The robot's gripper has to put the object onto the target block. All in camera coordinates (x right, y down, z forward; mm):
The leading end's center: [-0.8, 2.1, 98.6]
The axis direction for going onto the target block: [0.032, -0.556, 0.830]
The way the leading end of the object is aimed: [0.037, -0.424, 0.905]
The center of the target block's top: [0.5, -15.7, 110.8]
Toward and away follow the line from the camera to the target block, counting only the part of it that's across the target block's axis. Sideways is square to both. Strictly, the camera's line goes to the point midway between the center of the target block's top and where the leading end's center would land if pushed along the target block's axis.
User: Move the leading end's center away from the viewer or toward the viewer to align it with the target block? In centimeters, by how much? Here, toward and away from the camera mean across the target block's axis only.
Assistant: toward, 0.8 cm
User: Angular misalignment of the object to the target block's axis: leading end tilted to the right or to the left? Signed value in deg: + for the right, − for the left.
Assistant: 1
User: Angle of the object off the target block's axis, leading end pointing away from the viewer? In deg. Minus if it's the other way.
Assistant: 9
